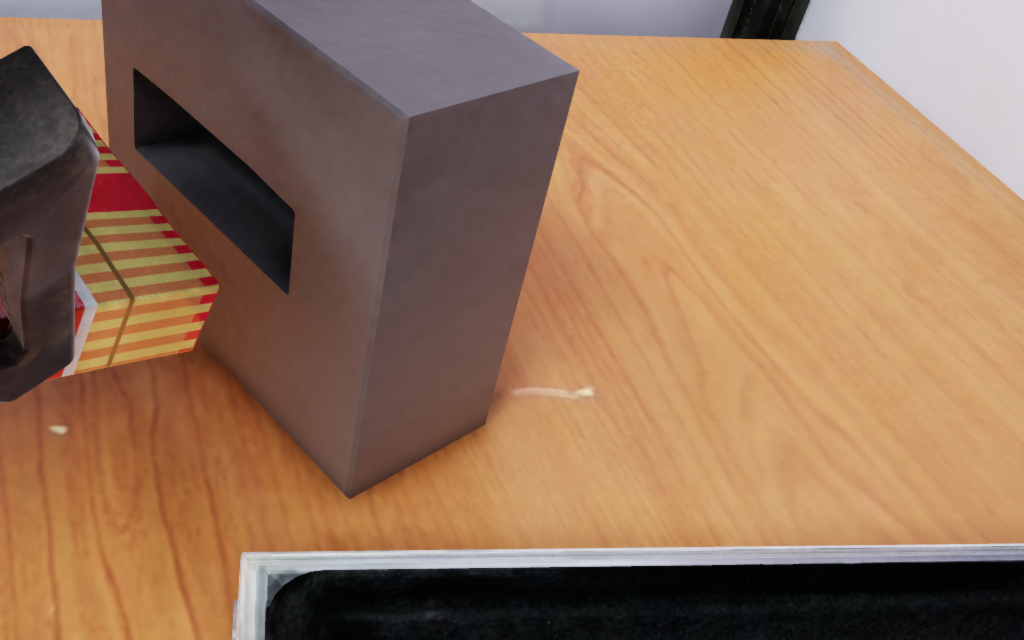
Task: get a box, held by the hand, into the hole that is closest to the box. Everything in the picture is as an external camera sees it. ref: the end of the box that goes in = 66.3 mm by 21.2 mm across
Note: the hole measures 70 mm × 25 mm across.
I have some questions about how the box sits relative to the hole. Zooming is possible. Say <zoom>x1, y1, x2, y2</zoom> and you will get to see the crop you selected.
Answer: <zoom>0, 50, 430, 480</zoom>
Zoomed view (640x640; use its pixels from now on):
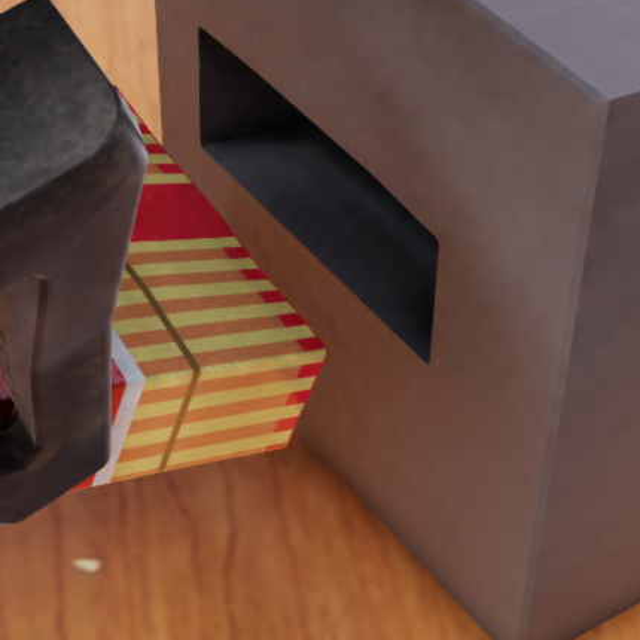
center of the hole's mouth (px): x=308, y=186
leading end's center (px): x=200, y=258
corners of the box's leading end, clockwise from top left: x=116, y=79, x=333, y=348, x=289, y=448, x=85, y=180
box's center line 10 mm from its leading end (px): x=142, y=263
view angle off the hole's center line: 64 degrees
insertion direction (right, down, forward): [0.71, -0.33, 0.63]
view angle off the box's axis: 58 degrees
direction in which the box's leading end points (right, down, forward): [0.61, -0.15, 0.78]
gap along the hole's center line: 18.2 mm
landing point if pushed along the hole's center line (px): x=303, y=228

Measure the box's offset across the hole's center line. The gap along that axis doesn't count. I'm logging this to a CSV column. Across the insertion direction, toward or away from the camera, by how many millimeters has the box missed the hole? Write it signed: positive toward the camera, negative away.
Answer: -6.7

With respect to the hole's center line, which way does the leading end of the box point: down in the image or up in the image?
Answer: down

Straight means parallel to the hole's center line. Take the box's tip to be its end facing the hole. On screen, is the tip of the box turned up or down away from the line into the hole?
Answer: down

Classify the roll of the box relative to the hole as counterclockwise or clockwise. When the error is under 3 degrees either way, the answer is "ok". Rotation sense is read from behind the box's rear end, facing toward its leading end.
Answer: clockwise

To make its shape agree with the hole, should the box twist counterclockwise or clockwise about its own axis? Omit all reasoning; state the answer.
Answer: counterclockwise

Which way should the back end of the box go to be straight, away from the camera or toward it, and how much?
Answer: Away from the camera, 11 degrees.
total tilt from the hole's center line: 15 degrees
